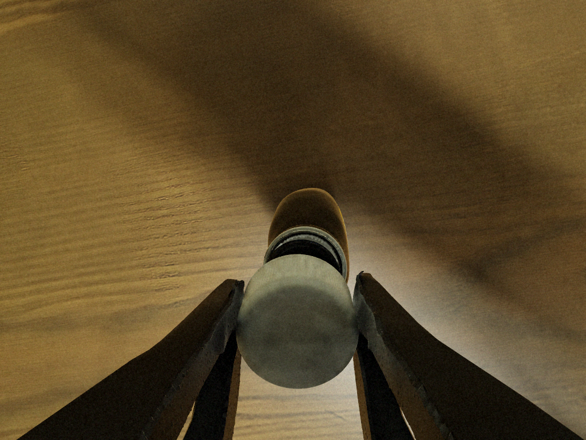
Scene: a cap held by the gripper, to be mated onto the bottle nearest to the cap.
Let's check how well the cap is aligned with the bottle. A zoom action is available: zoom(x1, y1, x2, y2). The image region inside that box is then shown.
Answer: zoom(200, 200, 410, 410)
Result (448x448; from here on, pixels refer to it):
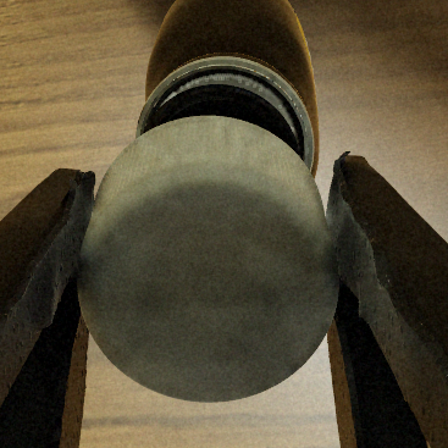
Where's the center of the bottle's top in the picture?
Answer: (217, 166)
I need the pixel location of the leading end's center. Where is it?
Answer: (208, 225)
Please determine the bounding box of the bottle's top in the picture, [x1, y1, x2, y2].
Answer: [135, 84, 300, 246]
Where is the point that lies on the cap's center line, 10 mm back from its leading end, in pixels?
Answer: (208, 264)
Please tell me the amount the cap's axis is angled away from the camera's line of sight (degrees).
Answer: 26
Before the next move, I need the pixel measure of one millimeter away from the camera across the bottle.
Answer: 6.6
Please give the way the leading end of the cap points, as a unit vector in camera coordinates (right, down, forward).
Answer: [0.01, -0.21, 0.98]
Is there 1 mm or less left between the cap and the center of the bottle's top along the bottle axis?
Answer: No
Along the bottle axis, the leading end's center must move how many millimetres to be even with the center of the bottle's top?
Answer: 14.6 mm
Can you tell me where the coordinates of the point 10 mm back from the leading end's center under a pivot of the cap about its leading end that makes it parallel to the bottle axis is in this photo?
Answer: (200, 255)
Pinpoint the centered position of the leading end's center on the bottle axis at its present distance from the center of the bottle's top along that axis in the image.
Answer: (208, 197)
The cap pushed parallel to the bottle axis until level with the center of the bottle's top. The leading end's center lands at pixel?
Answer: (217, 191)
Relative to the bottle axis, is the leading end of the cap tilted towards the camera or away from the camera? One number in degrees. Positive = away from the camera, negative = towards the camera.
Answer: -5
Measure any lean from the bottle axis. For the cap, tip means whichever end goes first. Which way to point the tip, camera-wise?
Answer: Away from the camera.
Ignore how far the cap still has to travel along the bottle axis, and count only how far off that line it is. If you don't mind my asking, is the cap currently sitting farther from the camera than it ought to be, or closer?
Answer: farther
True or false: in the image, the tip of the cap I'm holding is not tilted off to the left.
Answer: False
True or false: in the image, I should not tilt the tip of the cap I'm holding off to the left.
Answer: True
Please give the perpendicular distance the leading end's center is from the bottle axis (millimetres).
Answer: 3.7
